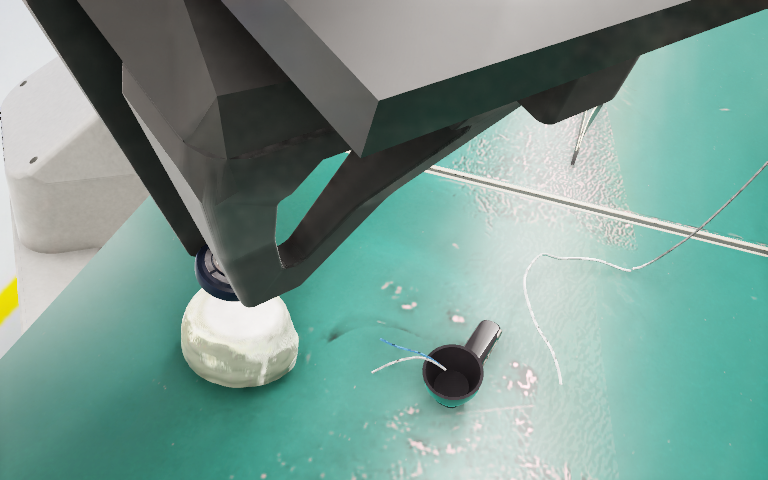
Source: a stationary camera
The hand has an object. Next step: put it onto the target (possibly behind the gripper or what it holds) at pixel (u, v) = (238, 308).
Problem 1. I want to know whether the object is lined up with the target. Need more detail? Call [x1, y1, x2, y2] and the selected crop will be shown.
[130, 200, 340, 410]
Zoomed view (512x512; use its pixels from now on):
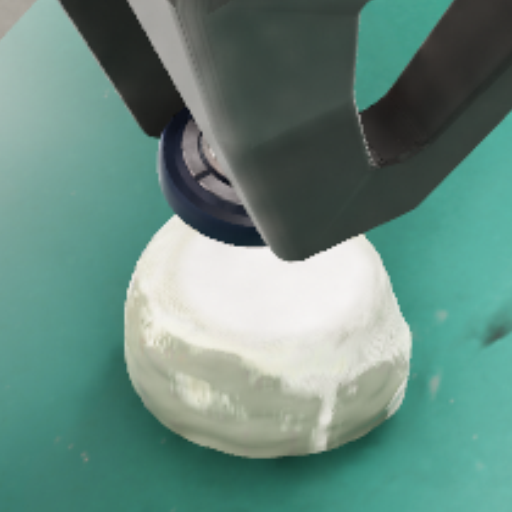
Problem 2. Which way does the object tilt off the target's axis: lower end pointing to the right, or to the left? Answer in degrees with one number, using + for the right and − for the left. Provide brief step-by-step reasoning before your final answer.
Lower end at (249, 174)
10 mm back along its center line: (264, 103)
If it were straight, that would be at (250, 86)
The difference has a component of 14.8 px to the right
At about 12.01 px/mm, that's 14.8 / 12.01 = 1.2 mm
Its top leans asin(1.2 / 10) = 7° that way, so its lower end points to the left
Answer: -7
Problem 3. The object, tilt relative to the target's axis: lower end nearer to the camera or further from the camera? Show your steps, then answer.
If it were straight, the object would be seen about 49° from end-on
It's seen about 38° from end-on
Its top leans 49 - 38 = 11° nearer to the camera, so its lower end points further from the camera
Answer: Further
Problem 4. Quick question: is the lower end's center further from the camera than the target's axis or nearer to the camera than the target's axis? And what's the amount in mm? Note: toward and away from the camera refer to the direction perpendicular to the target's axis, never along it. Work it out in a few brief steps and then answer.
Lower end at (249, 174), target at (263, 265)
Gap along the axis ≈ 12.4 mm
Pushed straight on, it lands at (248, 275)
Its miss has a component of 9.6 px nearer to the camera
Scale that way ≈ 7.53 px/mm
Offset = 9.6 / 7.53 = 1.3 mm
Answer: Nearer, 1.3 mm
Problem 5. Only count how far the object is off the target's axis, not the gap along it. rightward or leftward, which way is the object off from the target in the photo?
leftward
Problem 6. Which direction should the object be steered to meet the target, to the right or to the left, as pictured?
It should be steered to the right.
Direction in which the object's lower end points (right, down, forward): [-0.27, 0.63, 0.73]
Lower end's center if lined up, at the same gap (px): (264, 165)
